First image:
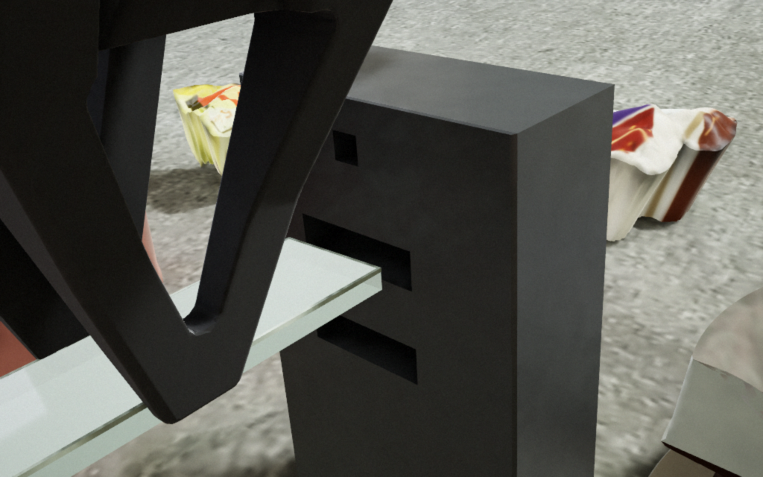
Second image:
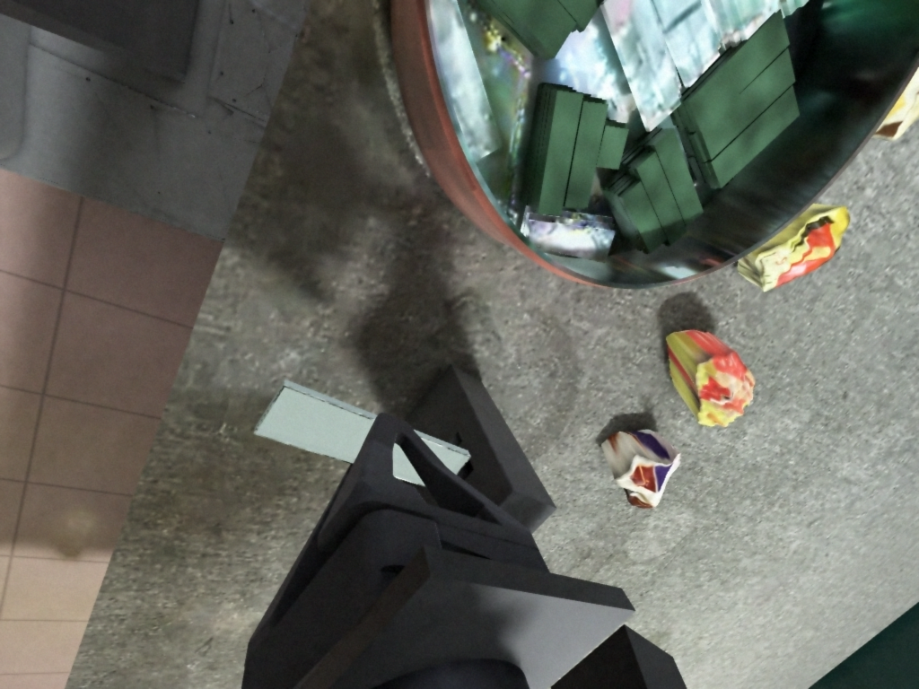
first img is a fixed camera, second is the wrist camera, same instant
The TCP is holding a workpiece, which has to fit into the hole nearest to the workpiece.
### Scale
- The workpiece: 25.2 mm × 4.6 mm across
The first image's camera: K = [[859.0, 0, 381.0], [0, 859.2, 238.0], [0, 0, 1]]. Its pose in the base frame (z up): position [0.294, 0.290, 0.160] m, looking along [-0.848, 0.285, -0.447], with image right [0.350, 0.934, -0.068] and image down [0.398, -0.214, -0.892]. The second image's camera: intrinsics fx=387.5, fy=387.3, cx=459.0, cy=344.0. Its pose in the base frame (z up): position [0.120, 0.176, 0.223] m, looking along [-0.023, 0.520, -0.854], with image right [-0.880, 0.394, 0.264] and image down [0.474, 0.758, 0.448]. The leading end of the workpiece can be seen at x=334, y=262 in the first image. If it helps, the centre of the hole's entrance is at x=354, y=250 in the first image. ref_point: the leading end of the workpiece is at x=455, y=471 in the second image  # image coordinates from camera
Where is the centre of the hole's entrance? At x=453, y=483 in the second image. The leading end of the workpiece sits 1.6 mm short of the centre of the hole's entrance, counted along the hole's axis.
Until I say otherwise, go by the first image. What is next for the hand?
Tilt the workpiece's tail end 3° away from the viewer, pivoting on its leading end. Shift the workpiece 5.6 mm toward the viewer. Then slide it straight in.
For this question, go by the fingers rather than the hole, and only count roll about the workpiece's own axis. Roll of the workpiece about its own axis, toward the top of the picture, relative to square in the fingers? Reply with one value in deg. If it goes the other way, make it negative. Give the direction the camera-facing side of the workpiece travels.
2
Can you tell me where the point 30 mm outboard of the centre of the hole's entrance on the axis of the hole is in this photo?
x=233, y=317
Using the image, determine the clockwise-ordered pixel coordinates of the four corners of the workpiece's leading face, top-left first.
x=289, y=237, x=381, y=267, x=382, y=289, x=291, y=257
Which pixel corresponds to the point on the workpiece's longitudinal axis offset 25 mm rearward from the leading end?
x=237, y=314
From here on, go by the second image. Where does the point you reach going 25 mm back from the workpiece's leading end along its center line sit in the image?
x=416, y=457
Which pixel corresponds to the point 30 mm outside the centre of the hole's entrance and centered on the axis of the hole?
x=406, y=464
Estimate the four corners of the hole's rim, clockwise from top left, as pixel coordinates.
x=468, y=457, x=473, y=469, x=438, y=508, x=435, y=496
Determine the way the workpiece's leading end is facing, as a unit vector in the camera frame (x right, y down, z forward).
[0.76, 0.43, 0.49]
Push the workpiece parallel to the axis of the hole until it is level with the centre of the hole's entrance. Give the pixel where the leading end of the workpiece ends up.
x=457, y=472
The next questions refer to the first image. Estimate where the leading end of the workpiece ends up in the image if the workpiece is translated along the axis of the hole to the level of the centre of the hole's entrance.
x=339, y=259
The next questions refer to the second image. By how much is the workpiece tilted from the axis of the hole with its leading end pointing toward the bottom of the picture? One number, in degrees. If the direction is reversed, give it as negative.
-3
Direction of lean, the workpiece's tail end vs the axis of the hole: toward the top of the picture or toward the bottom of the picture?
Down
